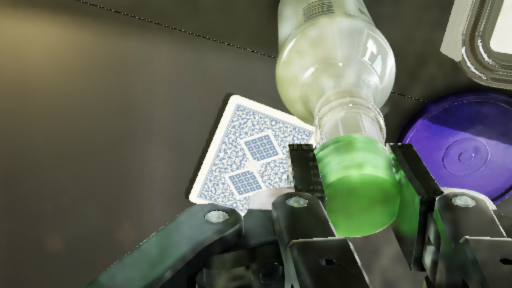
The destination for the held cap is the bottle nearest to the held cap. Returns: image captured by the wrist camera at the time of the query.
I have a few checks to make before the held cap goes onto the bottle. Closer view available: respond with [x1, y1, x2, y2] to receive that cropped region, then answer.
[230, 90, 380, 240]
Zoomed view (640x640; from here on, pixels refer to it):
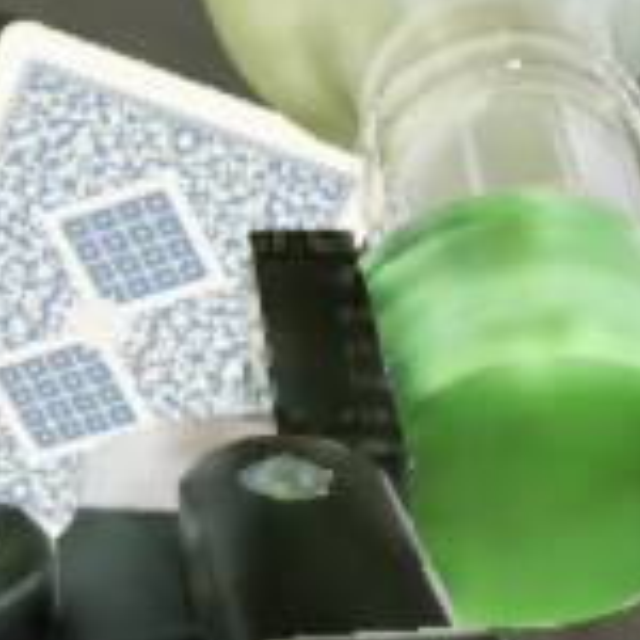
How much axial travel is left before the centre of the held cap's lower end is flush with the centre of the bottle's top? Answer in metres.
0.0094 m
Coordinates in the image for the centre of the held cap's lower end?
[506, 328]
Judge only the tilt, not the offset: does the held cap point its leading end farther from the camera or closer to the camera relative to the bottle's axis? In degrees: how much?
8 degrees closer
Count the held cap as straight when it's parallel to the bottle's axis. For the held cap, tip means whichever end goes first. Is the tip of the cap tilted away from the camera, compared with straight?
No
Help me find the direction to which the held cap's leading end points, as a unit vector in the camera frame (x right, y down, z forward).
[0.00, -0.61, 0.79]
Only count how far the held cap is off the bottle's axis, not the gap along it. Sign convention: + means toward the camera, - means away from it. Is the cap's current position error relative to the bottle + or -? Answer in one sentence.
The error is +.
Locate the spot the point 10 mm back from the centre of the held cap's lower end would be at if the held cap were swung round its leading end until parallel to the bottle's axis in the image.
[523, 408]
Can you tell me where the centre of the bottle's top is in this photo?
[536, 293]
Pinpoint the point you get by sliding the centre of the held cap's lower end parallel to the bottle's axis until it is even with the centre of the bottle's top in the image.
[491, 259]
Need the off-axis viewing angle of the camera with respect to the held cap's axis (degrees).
41
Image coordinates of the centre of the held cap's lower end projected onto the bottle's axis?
[553, 363]
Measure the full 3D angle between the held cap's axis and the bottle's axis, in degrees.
8
